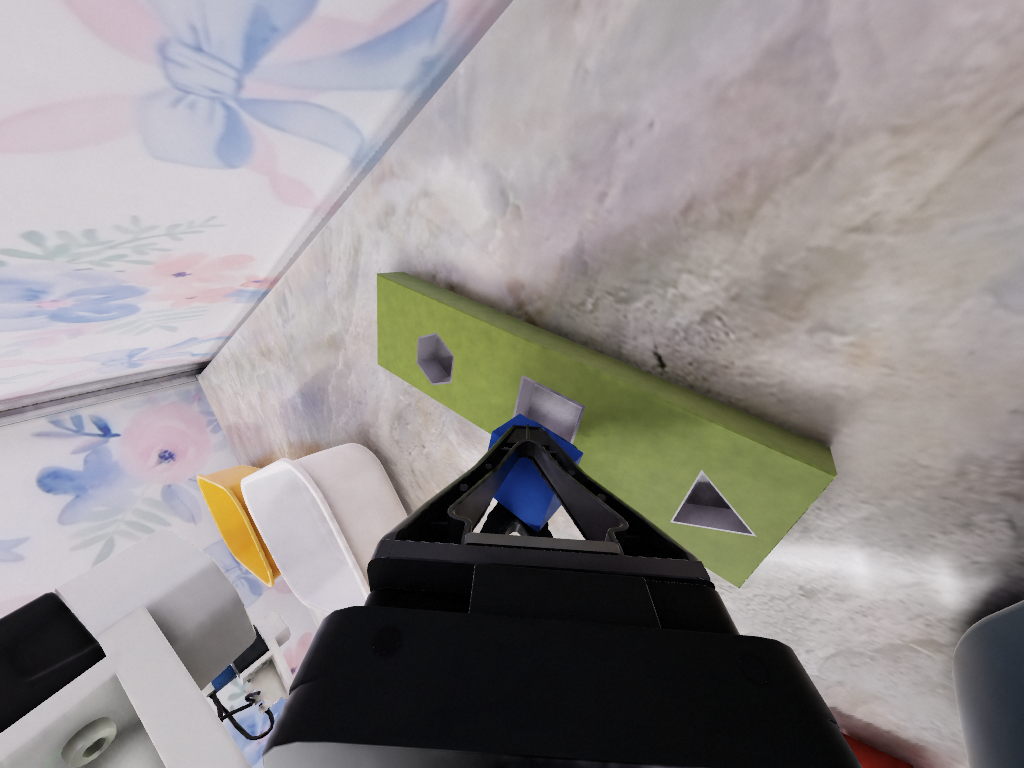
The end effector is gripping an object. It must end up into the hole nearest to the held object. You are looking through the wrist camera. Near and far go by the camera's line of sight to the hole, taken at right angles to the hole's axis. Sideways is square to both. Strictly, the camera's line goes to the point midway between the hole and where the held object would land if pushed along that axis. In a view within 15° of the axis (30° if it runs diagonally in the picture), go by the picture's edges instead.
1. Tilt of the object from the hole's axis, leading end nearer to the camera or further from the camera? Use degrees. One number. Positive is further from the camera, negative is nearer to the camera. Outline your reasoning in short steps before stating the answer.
If it were straight, the object would be seen about 43° from end-on
It's seen about 44° from end-on
Its rear end leans 44 - 43 = 1° further from the camera, so its leading end points nearer to the camera
=> -1

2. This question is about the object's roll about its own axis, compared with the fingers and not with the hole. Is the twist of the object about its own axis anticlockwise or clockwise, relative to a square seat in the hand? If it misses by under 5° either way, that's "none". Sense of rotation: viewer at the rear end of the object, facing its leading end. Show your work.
Across its leading end, its midline runs from (522, 439) to (571, 471)
Square in the fingers, that would run from (521, 442) to (572, 468)
So it's rolled about 8° clockwise
=> Clockwise

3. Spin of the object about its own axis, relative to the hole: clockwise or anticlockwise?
Clockwise

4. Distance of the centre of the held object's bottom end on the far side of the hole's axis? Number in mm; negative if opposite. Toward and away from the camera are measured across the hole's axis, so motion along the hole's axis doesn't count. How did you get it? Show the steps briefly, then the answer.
Leading end at (546, 454), hole at (543, 419)
Gap along the axis ≈ 17.9 mm
Pushed straight in, it lands at (564, 437)
Its miss has a component of 4.2 px nearer to the camera
Scale that way ≈ 1.58 px/mm
Offset = 4.2 / 1.58 = 2.7 mm
=> -2.7

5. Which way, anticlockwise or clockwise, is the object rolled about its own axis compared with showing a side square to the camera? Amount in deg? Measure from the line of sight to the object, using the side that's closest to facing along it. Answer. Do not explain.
Anticlockwise, 21°
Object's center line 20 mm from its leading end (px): (520, 477)
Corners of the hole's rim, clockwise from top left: (523, 378), (582, 407), (563, 461), (511, 430)
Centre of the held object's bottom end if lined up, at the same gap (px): (524, 434)
